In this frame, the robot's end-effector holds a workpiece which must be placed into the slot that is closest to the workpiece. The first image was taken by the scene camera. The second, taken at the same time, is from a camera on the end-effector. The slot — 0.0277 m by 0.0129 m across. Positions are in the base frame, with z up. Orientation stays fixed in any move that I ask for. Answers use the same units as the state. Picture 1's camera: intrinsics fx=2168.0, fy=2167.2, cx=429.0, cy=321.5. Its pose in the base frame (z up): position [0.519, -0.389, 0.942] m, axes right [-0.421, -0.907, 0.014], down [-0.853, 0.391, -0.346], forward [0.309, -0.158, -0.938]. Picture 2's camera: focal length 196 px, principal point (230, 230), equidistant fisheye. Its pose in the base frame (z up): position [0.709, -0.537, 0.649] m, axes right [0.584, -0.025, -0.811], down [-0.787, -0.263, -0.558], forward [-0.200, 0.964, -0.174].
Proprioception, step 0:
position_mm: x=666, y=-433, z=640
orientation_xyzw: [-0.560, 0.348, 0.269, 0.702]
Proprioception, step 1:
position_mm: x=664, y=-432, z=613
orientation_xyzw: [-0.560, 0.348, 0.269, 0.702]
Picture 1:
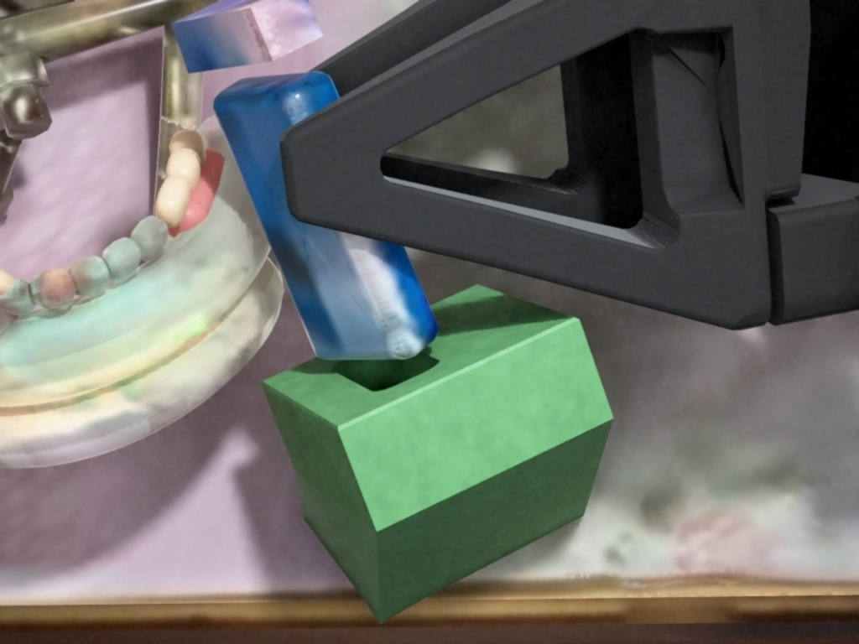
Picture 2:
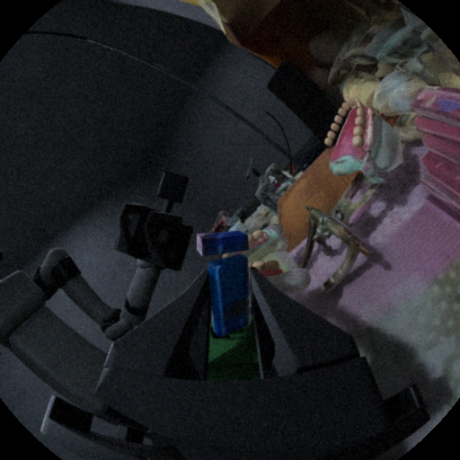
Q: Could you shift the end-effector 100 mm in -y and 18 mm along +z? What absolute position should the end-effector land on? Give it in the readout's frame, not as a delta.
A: x=664, y=-532, z=631
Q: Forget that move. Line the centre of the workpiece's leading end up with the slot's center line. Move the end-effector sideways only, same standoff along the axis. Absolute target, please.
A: x=664, y=-432, z=613
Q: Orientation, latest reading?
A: [-0.560, 0.348, 0.269, 0.702]
